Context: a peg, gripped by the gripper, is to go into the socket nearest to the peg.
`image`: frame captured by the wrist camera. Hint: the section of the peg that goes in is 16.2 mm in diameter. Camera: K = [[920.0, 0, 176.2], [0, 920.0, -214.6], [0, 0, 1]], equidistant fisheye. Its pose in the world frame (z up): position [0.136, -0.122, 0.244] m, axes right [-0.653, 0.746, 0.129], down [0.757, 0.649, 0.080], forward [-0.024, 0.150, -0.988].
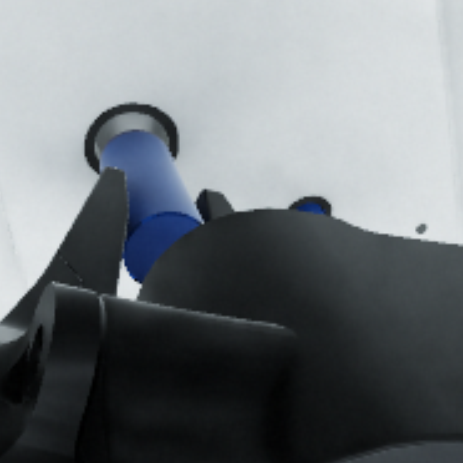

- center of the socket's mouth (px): (131, 145)
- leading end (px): (134, 161)
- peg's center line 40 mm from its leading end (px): (160, 230)
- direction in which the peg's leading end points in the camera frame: [-0.16, 0.07, 0.98]
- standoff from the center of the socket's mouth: 4.0 mm
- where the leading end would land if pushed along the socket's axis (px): (133, 154)

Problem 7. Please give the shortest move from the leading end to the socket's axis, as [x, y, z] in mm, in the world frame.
[-1.5, -1.8, 0.0]

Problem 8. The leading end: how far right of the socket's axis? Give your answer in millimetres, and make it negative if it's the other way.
0.0

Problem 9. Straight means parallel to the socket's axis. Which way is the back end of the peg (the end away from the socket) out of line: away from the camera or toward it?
Toward it

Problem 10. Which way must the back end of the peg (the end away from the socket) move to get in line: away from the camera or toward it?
Away from the camera

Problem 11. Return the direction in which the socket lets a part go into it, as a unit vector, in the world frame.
[0.00, 0.00, -1.00]

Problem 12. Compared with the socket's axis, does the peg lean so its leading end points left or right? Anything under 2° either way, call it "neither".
left

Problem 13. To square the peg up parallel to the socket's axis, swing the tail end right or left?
left
